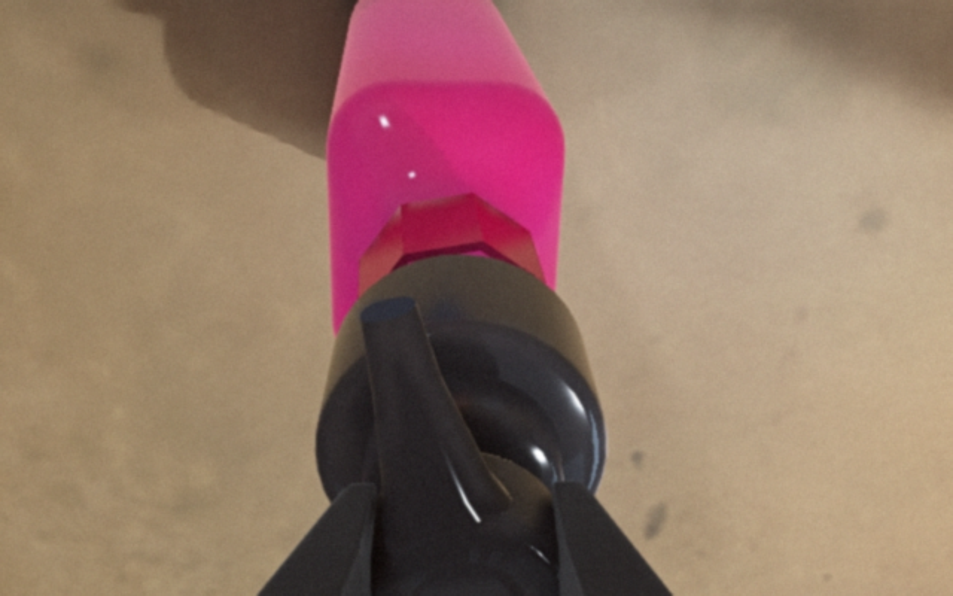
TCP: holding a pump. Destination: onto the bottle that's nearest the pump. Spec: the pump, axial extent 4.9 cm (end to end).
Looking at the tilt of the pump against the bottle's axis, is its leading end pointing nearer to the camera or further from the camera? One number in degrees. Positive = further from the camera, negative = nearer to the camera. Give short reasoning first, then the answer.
If it were straight, the pump would be seen about 30° from end-on
It's seen about 27° from end-on
Its rear end leans 30 - 27 = 3° nearer to the camera, so its leading end points further from the camera
Answer: 3
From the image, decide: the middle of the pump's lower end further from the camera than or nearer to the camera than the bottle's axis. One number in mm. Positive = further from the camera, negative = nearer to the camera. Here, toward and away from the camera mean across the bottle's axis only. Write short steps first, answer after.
Leading end at [459, 373], bottle at [458, 332]
Gap along the axis ≈ 11.3 mm
Pushed straight on, it lands at [454, 334]
Its miss has a component of 2.1 px further from the camera
Scale that way ≈ 6.0 px/mm
Offset = 2.1 / 6.0 = 0.4 mm
Answer: 0.4
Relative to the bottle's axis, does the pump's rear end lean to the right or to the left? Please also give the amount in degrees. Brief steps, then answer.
Leading end at [459, 373]
30 mm back along its center line: [463, 496]
If it were straight, that would be at [475, 507]
The difference has a component of 10.8 px to the left
At about 8.87 px/mm, that's 10.8 / 8.87 = 1.2 mm
Its rear end leans asin(1.2 / 30) = 2° that way, so its leading end points to the right
Answer: Left, 2 degrees
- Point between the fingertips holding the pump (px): [465, 527]
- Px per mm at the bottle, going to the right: 6.8
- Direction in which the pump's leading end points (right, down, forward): [-0.03, -0.40, 0.92]
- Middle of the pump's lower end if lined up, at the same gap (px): [463, 371]
